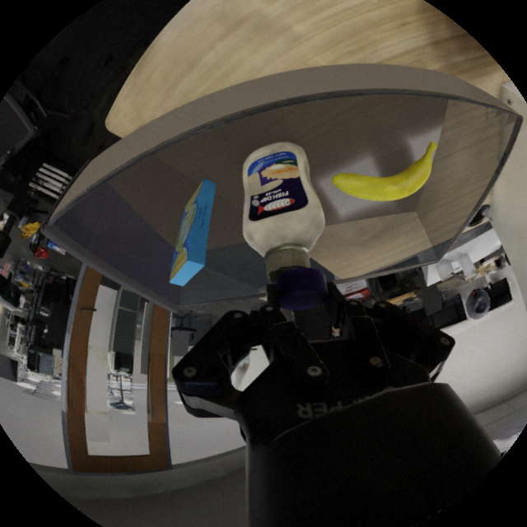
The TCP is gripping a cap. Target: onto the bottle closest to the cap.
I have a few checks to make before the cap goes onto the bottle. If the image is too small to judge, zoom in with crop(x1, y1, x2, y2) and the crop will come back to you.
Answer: crop(240, 230, 360, 350)
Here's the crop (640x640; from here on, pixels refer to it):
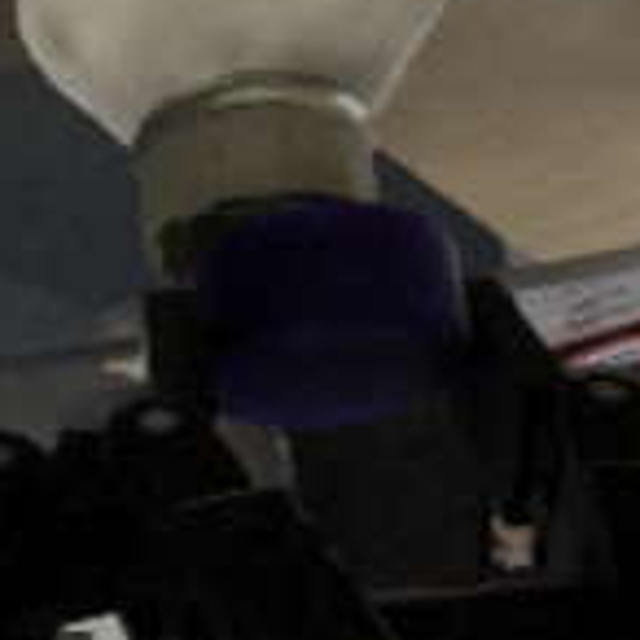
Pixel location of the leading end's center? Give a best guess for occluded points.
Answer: x=320, y=271
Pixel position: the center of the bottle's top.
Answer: x=266, y=248
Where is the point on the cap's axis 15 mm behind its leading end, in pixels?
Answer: x=332, y=364
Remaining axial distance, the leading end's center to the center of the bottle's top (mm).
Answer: 5 mm
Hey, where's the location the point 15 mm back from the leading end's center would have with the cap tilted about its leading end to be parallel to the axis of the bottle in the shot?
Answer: x=333, y=366
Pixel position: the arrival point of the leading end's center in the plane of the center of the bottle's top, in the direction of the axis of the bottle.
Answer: x=316, y=242
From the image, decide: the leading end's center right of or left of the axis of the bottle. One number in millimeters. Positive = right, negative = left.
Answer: +8
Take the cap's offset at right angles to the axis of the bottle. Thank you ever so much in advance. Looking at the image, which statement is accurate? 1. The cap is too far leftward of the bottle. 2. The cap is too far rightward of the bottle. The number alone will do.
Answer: 2
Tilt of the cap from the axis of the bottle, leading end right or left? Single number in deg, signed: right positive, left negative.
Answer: +0.4
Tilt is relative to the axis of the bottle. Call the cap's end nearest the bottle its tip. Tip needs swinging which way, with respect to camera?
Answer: Toward the camera.
